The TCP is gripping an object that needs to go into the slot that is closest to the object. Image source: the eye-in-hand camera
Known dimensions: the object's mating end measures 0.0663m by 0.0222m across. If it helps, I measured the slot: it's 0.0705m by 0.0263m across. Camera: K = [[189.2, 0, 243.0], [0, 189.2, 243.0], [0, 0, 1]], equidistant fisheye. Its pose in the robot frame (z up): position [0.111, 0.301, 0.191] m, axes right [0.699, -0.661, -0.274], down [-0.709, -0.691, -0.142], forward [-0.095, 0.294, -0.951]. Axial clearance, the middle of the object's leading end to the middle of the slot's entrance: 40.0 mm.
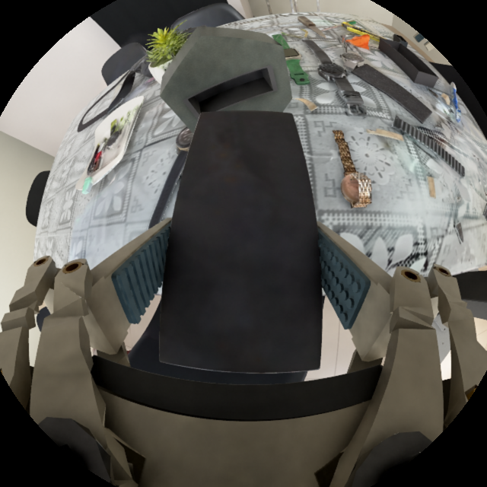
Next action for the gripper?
Swing the object's tail end 13.0° right and 10.6° to the far side, pivoting on its leading end. Roll it 16.9° counterclockwise, as seen from its tail end. Shift the object 1.8 mm left and 4.7 mm to the near side. Then push it straight in.
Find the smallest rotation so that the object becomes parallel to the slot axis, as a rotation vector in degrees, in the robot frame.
[9, -5, 13]
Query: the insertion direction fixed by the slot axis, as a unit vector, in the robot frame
[0.49, 0.87, 0.00]
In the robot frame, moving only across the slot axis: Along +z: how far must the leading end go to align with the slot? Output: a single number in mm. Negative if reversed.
4.7
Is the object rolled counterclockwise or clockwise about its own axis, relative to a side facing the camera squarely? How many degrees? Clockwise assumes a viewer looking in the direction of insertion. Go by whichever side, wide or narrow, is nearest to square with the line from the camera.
Counterclockwise, 2.7°
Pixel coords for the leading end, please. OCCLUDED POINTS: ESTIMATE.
(246, 122)
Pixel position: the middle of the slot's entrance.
(231, 92)
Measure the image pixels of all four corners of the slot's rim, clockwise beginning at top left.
(187, 99), (267, 67), (273, 90), (201, 117)
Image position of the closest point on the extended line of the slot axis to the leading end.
(242, 118)
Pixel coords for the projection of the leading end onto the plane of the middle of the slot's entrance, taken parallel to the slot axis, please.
(235, 95)
